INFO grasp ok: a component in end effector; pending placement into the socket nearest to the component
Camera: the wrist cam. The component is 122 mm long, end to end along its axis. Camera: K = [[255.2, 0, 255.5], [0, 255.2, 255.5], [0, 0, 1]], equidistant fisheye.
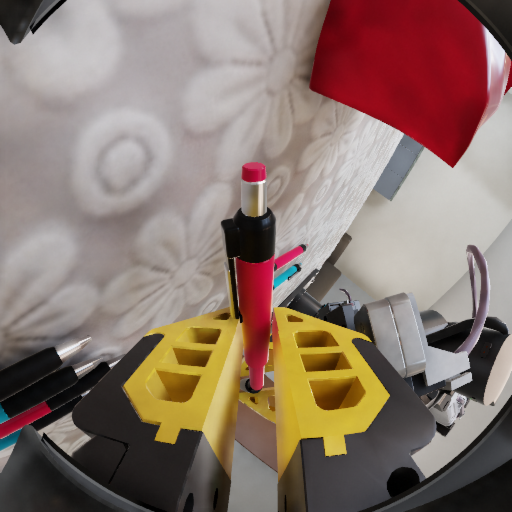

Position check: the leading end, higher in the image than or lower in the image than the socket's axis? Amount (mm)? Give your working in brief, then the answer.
Leading end at (256,384), socket at (254,385)
Gap along the axis ≈ 6.7 mm
Pushed straight in, it lands at (254,384)
Its miss has a component of 1.1 px toward the top of the picture
Scale that way ≈ 1.62 px/mm
Offset = 1.1 / 1.62 = 0.7 mm
Answer: higher, 0.7 mm
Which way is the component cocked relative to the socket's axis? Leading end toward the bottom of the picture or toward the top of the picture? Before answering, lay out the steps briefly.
Leading end at (256,384)
50 mm back along its center line: (256,342)
If it were straight, that would be at (282,384)
The difference has a component of 42.8 px toward the top of the picture
At about 2.47 px/mm, that's 42.8 / 2.47 = 17.3 mm
Its rear end leans asin(17.3 / 50) = 20° that way, so its leading end points toward the bottom of the picture
Answer: down
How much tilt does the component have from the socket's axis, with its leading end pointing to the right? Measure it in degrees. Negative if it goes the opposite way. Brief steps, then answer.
Leading end at (256,384)
50 mm back along its center line: (256,342)
If it were straight, that would be at (282,384)
The difference has a component of 23.3 px to the left
At about 2.48 px/mm, that's 23.3 / 2.48 = 9.4 mm
Its rear end leans asin(9.4 / 50) = 11° that way, so its leading end points to the right
Answer: 11
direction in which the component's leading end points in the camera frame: [0.01, 0.75, 0.66]
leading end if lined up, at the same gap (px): (256,385)
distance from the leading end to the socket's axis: 0.8 mm
